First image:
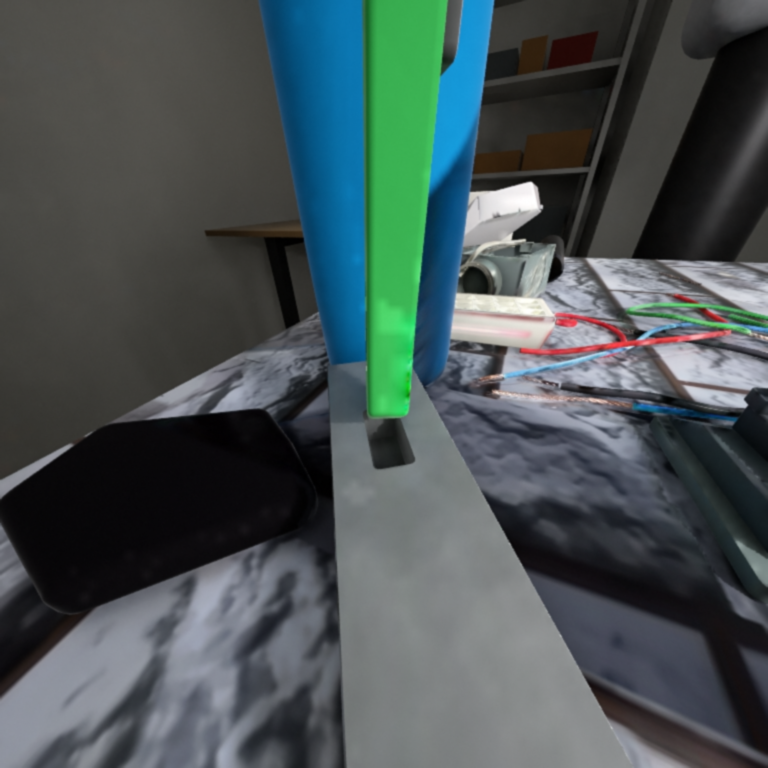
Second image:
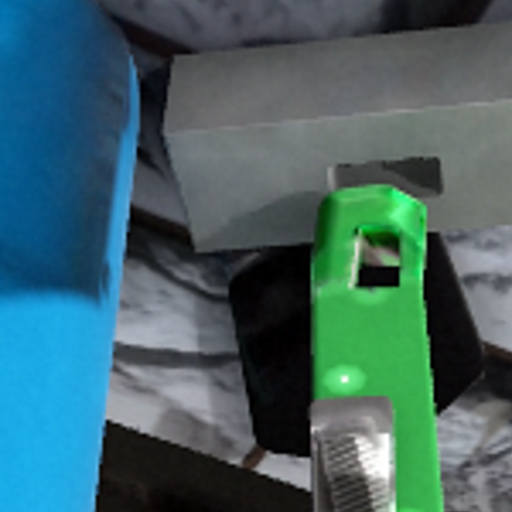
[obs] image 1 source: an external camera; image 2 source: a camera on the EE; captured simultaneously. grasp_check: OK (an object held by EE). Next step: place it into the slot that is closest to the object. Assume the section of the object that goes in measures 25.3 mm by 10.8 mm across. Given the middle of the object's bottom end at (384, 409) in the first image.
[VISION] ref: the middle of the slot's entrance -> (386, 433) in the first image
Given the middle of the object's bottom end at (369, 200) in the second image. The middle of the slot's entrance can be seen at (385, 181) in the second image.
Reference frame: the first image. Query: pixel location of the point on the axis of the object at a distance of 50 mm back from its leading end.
(390, 224)
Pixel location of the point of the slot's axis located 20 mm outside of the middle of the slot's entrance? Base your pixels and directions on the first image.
(384, 379)
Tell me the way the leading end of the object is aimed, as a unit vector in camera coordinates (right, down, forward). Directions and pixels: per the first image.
[-0.03, 0.83, 0.55]
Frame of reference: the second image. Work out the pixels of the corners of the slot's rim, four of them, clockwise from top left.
(326, 165), (440, 155), (443, 195), (332, 205)
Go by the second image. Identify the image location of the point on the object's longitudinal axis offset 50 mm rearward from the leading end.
(371, 347)
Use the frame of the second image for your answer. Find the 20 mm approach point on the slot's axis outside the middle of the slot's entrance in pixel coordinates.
(386, 238)
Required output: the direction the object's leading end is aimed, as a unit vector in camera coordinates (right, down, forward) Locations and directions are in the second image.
[0.01, -0.75, 0.67]
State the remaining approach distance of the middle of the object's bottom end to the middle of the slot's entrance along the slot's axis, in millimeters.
6.8 mm
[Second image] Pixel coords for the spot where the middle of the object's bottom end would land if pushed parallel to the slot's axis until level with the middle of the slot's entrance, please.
(369, 181)
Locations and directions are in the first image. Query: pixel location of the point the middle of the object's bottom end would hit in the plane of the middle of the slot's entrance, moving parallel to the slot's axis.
(384, 425)
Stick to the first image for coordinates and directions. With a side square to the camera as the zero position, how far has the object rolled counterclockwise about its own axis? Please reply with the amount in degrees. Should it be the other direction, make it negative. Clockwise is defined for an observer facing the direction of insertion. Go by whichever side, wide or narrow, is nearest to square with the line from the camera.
5.6
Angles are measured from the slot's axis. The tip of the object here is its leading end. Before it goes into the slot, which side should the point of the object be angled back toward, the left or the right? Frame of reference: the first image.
It should be angled back toward the right.
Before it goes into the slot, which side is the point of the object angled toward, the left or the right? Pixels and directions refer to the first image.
It's angled toward the left.
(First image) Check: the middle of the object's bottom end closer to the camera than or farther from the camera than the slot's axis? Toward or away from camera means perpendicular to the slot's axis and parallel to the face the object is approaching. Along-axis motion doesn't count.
farther
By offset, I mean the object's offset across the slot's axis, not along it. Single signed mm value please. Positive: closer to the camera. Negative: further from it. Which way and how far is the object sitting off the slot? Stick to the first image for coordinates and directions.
-3.8
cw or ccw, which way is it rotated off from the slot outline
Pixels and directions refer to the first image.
cw
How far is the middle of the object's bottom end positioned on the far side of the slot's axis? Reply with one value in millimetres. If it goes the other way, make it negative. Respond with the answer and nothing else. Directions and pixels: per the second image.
0.1
